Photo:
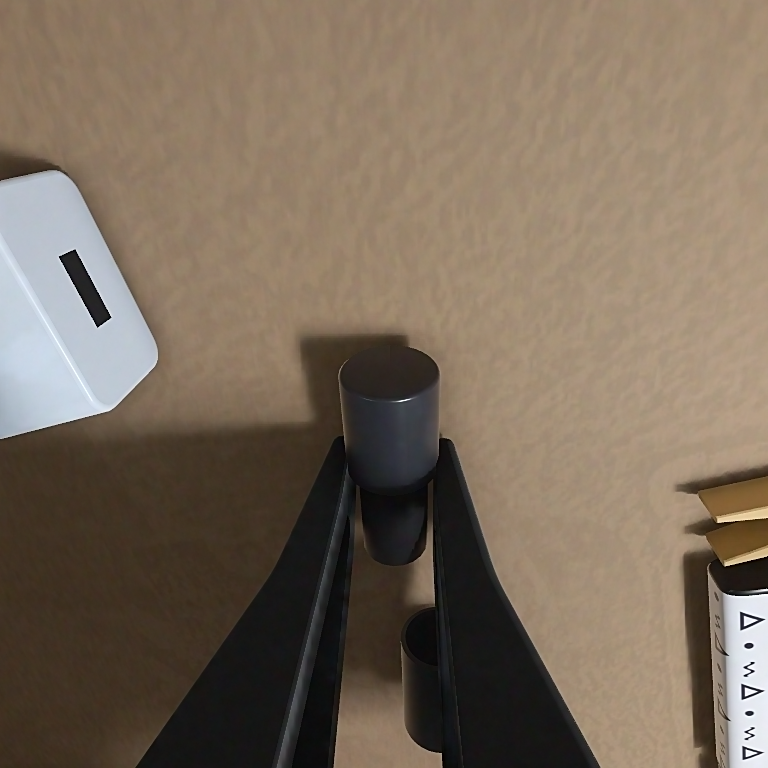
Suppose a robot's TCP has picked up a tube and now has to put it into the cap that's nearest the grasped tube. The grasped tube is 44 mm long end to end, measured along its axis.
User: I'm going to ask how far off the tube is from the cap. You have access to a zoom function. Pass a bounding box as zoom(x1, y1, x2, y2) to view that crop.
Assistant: zoom(160, 290, 630, 760)
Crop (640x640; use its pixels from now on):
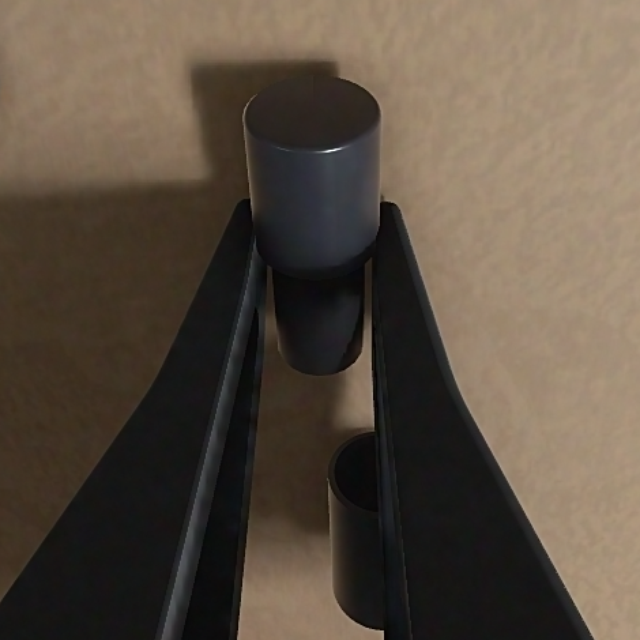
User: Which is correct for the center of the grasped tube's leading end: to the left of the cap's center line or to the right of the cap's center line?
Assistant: left
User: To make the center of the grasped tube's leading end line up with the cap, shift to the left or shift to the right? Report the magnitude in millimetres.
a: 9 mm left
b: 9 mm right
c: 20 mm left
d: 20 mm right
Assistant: b
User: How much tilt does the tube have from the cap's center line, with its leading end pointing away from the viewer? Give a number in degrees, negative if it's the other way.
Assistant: 8
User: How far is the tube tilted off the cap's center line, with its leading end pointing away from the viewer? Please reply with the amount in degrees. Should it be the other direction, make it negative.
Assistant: 8
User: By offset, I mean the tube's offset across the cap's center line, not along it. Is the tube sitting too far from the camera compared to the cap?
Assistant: Yes
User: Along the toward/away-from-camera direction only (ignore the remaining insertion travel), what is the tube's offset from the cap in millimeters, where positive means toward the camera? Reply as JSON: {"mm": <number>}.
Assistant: {"mm": -4}
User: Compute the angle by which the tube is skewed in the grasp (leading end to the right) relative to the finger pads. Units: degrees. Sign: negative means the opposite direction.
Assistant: 1
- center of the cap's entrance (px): (380, 471)
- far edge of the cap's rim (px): (378, 434)
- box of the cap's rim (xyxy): [333, 435, 427, 512]
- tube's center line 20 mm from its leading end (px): (317, 246)
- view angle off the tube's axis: 40 degrees
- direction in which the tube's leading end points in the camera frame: [0.04, 0.82, 0.57]
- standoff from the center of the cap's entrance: 25 mm
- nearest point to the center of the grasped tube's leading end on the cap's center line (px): (380, 356)
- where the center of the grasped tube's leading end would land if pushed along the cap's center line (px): (325, 454)
